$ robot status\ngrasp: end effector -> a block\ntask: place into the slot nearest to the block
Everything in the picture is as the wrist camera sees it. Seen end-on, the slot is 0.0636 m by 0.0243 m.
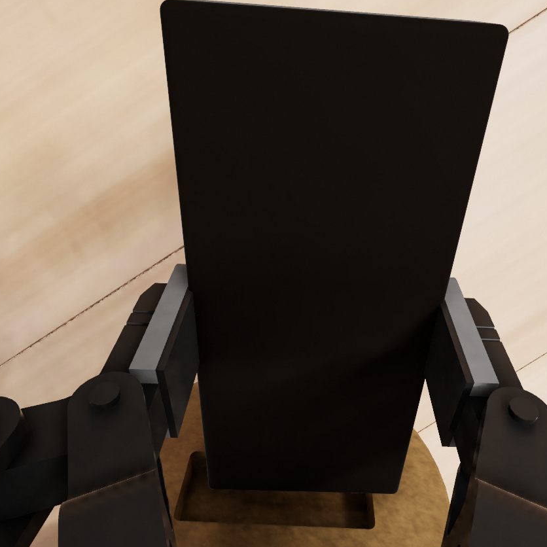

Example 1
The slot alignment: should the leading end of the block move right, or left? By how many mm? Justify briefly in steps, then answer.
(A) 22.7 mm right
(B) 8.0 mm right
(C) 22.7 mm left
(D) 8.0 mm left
Leading end at [304, 463], slot at [278, 487]
Gap along the axis ≈ 4.8 mm
Pushed straight in, it lands at [303, 472]
Its miss has a component of 23.5 px right
Scale that way ≈ 2.92 px/mm
Offset = 23.5 / 2.92 = 8.0 mm
Answer: D
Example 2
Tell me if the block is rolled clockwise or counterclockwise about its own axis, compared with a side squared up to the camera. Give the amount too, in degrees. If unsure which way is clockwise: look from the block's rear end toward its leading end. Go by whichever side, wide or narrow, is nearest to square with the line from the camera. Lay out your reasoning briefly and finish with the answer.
Across its leading end, its midline runs from [214, 461] to [393, 466]
Square to the camera, that would run from [215, 458] to [393, 469]
So it's rolled about 2° counterclockwise
Answer: Counterclockwise, 2°
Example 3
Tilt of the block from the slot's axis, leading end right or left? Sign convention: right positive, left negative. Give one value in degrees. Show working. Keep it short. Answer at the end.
Leading end at [304, 463]
50 mm back along its center line: [312, 352]
If it were straight, that would be at [318, 355]
The difference has a component of 5.8 px left
At about 3.49 px/mm, that's 5.8 / 3.49 = 1.7 mm
Its rear end leans asin(1.7 / 50) = 2° that way, so its leading end points right
Answer: 2
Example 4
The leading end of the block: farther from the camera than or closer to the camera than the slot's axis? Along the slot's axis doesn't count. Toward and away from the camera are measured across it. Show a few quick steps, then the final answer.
Leading end at [304, 463], slot at [278, 487]
Gap along the axis ≈ 4.8 mm
Pushed straight in, it lands at [303, 472]
Its miss has a component of 17.8 px farther from the camera
Scale that way ≈ 2.75 px/mm
Offset = 17.8 / 2.75 = 6.5 mm
Answer: Farther
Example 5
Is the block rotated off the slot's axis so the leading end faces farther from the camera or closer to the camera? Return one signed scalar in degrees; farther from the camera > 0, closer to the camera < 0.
-1
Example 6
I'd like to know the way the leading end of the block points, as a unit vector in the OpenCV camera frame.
[-0.07, 0.86, 0.50]
